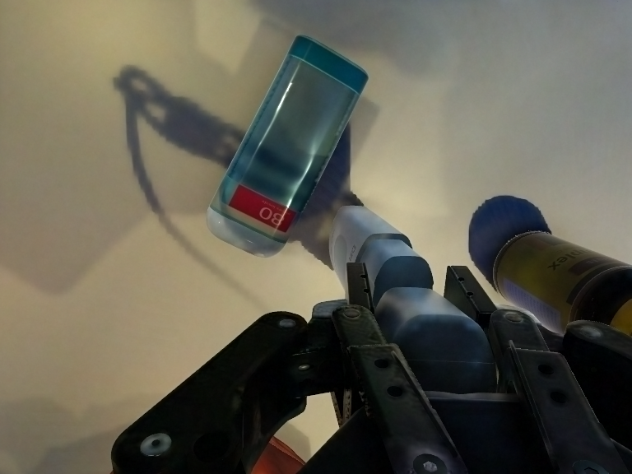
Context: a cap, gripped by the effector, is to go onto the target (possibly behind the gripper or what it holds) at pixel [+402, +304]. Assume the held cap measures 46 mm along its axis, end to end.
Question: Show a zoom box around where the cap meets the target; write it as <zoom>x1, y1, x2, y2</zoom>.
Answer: <zoom>260, 150, 570, 460</zoom>
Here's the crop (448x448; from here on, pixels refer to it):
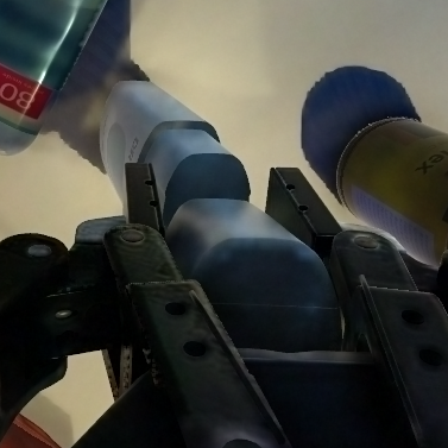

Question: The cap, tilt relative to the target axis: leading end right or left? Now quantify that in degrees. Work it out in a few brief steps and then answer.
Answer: Leading end at (214, 289)
30 mm back along its center line: (241, 334)
If it were straight, that would be at (262, 361)
The difference has a component of 21.1 px left
At about 4.81 px/mm, that's 21.1 / 4.81 = 4.4 mm
Its rear end leans asin(4.4 / 30) = 8° that way, so its leading end points right
Final answer: Right, 8 deg

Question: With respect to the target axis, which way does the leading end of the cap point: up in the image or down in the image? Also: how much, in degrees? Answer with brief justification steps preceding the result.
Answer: Leading end at (214, 289)
30 mm back along its center line: (241, 334)
If it were straight, that would be at (262, 361)
The difference has a component of 25.7 px up in the image
At about 4.44 px/mm, that's 25.7 / 4.44 = 5.8 mm
Its rear end leans asin(5.8 / 30) = 11° that way, so its leading end points down in the image
Final answer: Down, 11 deg

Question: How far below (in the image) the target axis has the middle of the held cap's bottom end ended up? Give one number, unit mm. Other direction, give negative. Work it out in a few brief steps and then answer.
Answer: Leading end at (214, 289), target at (205, 223)
Gap along the axis ≈ 20.4 mm
Pushed straight on, it lands at (190, 253)
Its miss has a component of 29.6 px down in the image
Scale that way ≈ 3.38 px/mm
Offset = 29.6 / 3.38 = 8.8 mm
Final answer: 8.8
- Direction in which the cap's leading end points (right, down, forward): [0.03, -0.05, 1.00]
